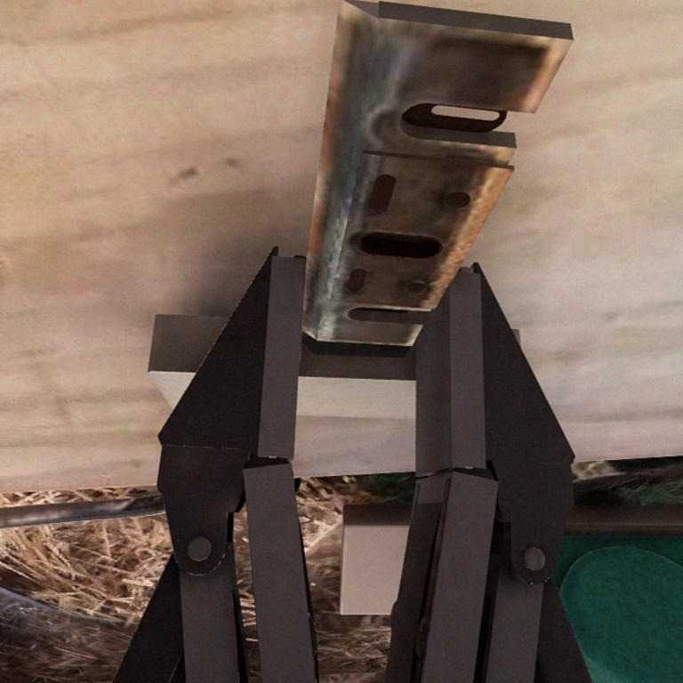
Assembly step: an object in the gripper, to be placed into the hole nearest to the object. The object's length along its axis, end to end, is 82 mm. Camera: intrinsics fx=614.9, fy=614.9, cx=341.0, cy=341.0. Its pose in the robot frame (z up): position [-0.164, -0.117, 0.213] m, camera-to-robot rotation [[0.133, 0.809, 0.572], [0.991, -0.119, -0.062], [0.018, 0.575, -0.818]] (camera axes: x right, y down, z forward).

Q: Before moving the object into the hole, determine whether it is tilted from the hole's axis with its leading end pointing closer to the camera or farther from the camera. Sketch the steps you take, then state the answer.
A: Leading end at (355, 337)
50 mm back along its center line: (401, 201)
If it were straight, that would be at (385, 214)
The difference has a component of 16.3 px farther from the camera
At about 5.39 px/mm, that's 16.3 / 5.39 = 3.0 mm
Its back end leans asin(3.0 / 50) = 3° that way, so its leading end points closer to the camera
So: Closer
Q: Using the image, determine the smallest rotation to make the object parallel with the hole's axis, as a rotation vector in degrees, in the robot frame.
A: [2, 3, 2]
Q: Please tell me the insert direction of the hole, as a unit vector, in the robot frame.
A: [0.82, -0.17, -0.54]
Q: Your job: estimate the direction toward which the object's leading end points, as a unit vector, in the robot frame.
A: [0.84, -0.23, -0.50]
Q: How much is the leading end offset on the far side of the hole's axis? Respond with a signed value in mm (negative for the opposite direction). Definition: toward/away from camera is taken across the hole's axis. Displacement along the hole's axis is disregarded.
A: -0.4
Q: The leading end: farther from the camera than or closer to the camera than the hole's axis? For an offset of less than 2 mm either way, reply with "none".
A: none
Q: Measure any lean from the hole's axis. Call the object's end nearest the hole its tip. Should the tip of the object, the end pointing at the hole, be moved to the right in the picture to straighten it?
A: Yes
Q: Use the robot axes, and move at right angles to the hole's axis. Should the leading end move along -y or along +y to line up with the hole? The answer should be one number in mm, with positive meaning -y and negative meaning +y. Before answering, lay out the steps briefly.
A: Move right ≈ 0.3 mm, along [0.31, 0.94, 0.17]
Move farther from the camera ≈ 0.4 mm, along [-0.48, 0.31, -0.82]
y: 0.3 × 0.94 + 0.4 × 0.31 = 0.4 mm
So: -0.4
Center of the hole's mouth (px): (354, 345)
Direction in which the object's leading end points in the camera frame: [-0.12, 0.42, 0.90]
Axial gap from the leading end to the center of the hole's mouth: 6.0 mm
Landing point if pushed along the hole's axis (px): (353, 346)
